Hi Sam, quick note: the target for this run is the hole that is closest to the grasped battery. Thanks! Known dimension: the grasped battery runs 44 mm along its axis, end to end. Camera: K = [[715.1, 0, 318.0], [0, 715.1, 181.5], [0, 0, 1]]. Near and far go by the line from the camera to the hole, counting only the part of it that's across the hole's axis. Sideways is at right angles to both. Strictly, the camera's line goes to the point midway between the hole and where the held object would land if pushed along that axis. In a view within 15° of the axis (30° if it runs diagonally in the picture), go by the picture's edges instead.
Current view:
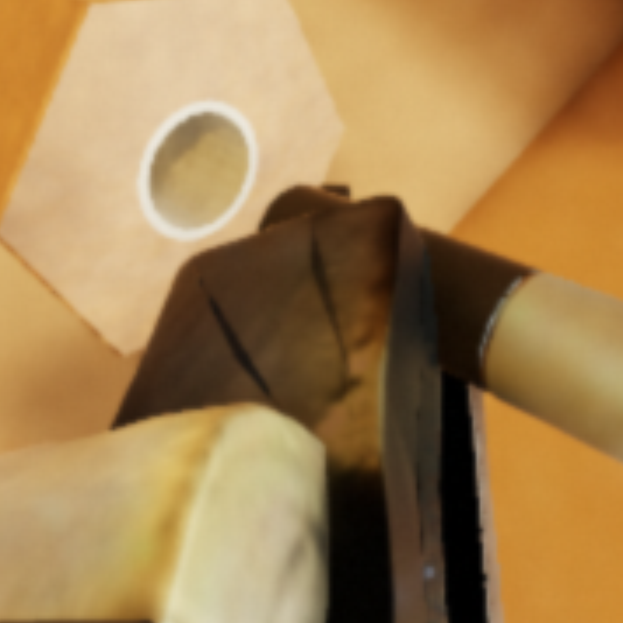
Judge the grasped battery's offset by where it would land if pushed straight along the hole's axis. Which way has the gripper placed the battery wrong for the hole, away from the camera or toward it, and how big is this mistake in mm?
Toward the camera, 5.8 mm.

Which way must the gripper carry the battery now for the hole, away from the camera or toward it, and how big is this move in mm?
Away from the camera, 5.8 mm.

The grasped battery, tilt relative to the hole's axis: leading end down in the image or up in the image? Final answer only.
Down

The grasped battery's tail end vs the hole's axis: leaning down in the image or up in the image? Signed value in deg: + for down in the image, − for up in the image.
-4

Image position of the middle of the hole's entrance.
[201, 172]

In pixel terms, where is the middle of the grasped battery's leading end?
[290, 232]

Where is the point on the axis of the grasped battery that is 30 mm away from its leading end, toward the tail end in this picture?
[567, 356]

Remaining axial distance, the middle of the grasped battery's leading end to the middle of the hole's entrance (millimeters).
23.5 mm

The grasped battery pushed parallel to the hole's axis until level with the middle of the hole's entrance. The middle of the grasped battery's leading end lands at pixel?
[165, 162]
